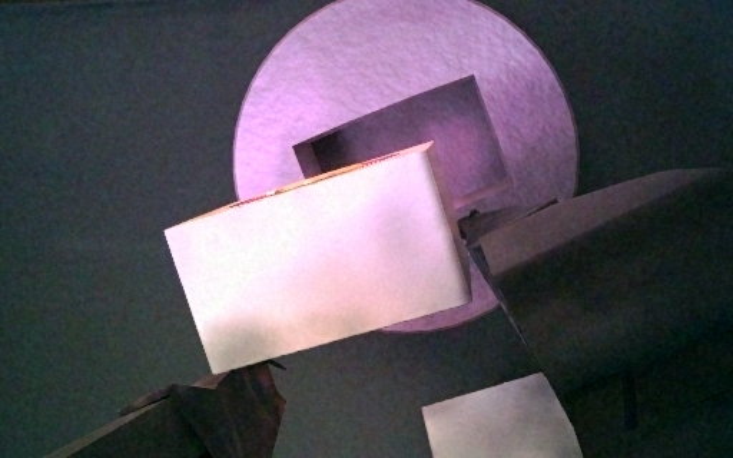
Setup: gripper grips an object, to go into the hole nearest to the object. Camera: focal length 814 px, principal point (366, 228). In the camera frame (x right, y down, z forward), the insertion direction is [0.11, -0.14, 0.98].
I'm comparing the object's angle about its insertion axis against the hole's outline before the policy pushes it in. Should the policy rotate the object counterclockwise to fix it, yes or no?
Yes.

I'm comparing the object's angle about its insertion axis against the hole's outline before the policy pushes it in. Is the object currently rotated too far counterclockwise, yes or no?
No.

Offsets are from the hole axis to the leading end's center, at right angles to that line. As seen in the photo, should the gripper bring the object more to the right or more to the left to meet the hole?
It should bring it more to the right.

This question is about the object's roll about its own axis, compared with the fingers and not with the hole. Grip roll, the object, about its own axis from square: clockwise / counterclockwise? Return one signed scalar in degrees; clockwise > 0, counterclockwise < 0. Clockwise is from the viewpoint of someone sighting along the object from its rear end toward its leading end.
8

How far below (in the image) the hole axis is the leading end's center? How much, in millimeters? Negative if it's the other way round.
10
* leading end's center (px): (350, 228)
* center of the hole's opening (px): (402, 165)
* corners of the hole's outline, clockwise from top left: (291, 144), (473, 72), (515, 186), (334, 253)
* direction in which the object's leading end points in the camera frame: [0.11, -0.14, 0.98]
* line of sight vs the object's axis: 11 degrees
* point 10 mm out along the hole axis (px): (398, 168)

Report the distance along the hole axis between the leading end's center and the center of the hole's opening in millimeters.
Unclear from nearly end-on: roughly 15 to 34 mm. A side view would settle it.
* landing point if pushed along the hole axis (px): (368, 209)
